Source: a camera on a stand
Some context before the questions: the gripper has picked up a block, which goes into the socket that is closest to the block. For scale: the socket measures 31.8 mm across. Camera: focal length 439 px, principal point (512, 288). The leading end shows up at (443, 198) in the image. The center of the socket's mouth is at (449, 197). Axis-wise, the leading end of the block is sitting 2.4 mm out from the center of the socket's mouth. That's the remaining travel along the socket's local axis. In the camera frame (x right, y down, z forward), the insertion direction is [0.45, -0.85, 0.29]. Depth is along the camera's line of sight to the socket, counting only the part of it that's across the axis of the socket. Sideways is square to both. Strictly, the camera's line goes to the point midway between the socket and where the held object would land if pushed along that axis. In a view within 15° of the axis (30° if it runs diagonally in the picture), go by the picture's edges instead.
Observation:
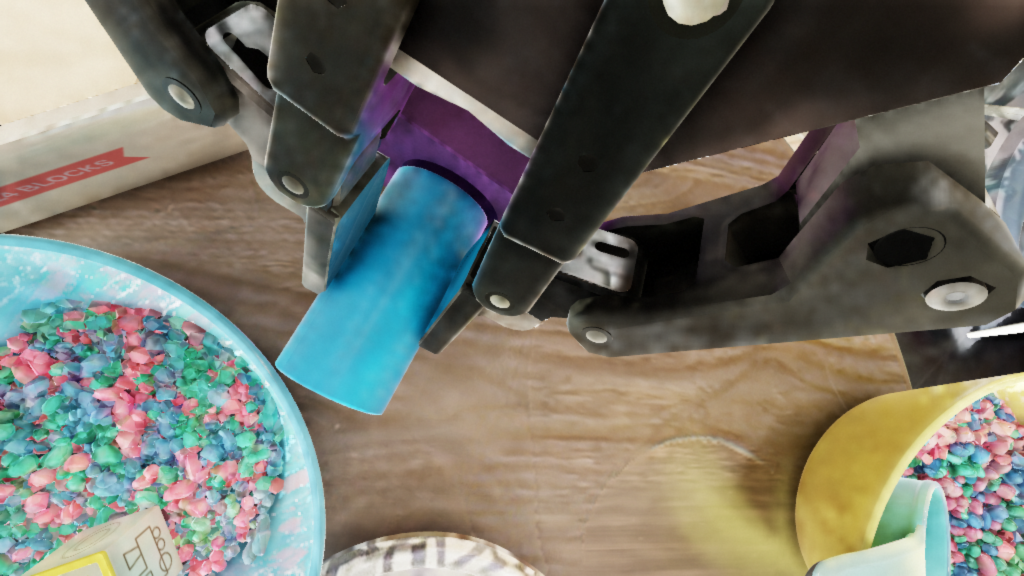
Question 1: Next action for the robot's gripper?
Swing the block's tail end 3° toward the camera, pivoting on its leading end. Move the block 1 mm right and 2 mm away from the camera. Then guide it straight in.
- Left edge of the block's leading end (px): (397, 169)
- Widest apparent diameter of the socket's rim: 111 px
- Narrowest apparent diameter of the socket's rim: 43 px
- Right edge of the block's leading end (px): (486, 225)
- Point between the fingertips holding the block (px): (387, 293)
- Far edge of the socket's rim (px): (439, 213)
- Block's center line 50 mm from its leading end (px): (350, 355)
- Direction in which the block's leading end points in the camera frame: [0.44, -0.86, 0.24]
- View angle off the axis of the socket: 67°
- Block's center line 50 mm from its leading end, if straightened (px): (346, 353)
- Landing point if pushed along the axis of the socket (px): (447, 191)
